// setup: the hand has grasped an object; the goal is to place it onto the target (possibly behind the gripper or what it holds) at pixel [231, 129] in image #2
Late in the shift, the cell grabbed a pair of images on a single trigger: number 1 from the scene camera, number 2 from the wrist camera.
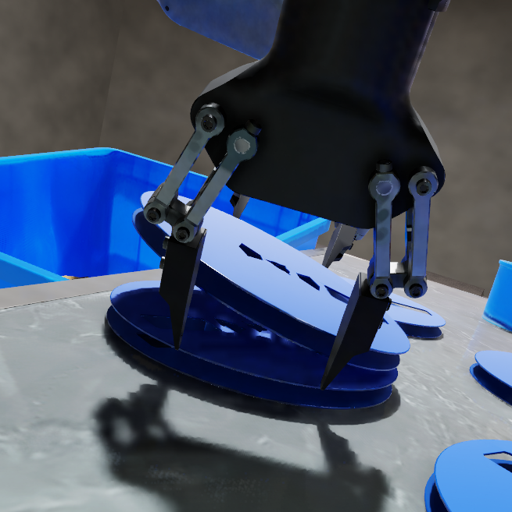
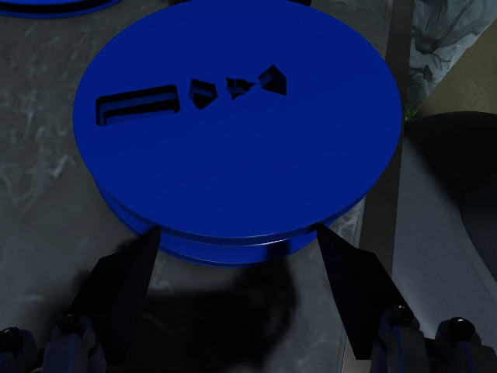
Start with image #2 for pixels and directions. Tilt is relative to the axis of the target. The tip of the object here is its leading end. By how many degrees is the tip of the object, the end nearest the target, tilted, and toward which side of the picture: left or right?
13.6° to the right
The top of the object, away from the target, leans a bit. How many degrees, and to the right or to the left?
13.6° to the left
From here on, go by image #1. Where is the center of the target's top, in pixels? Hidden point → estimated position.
(257, 326)
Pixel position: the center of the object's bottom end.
(270, 283)
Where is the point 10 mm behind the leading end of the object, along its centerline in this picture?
(278, 269)
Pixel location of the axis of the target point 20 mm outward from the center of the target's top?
(265, 295)
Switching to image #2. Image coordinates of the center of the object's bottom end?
(238, 101)
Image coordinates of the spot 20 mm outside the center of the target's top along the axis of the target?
(237, 109)
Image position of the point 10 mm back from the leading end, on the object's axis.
(238, 88)
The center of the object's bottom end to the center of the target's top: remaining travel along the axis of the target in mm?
27.7 mm
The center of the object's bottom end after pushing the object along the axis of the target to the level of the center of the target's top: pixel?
(230, 129)
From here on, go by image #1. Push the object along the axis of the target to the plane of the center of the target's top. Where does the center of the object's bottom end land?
(258, 327)
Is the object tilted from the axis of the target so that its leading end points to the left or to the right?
Left
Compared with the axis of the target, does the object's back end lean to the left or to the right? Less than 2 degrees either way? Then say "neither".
Right
